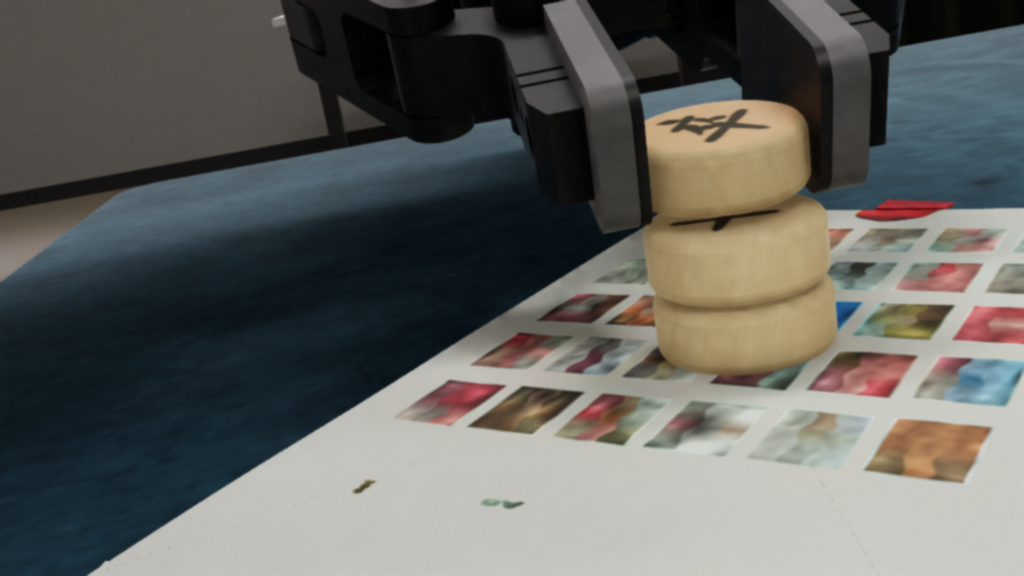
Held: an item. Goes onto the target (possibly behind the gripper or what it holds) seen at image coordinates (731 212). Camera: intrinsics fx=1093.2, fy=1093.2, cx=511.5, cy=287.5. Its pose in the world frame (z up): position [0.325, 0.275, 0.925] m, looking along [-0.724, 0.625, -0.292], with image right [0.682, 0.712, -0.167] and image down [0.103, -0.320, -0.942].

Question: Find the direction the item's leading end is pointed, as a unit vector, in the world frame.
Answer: [-0.07, 0.07, -1.00]
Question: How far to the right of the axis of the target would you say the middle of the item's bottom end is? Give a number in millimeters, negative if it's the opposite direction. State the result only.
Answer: -1.2
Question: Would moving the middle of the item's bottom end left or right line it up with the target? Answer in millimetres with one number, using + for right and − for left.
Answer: 1.2
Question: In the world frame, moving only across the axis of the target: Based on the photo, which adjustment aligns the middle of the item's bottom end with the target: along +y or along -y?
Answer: -y
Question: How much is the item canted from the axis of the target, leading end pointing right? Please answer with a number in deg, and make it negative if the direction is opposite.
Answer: -1
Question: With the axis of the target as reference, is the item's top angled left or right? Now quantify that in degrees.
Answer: right, 1°
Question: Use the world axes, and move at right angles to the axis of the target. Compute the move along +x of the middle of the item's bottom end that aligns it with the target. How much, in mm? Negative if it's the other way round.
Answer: 3.2
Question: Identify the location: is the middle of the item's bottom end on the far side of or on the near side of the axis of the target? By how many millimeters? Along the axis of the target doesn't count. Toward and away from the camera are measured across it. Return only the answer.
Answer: far side, 3.7 mm
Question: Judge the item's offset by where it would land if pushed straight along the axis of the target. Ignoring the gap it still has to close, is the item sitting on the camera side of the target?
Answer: No
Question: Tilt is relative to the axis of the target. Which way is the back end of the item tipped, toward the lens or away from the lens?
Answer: Toward the lens
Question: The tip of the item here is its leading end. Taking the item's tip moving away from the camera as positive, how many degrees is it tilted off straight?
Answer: 6°
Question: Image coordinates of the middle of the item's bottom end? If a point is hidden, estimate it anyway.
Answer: (720, 189)
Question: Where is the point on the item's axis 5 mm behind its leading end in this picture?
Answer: (716, 155)
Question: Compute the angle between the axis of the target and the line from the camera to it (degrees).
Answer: 75°
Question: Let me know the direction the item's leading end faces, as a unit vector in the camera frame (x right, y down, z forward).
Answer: [0.17, 0.91, 0.38]
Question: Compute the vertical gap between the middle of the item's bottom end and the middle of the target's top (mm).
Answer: 2.7 mm
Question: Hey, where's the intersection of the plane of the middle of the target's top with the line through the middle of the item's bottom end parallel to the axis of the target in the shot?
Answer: (722, 207)
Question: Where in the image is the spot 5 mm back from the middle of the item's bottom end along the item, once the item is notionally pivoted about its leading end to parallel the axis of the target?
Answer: (716, 154)
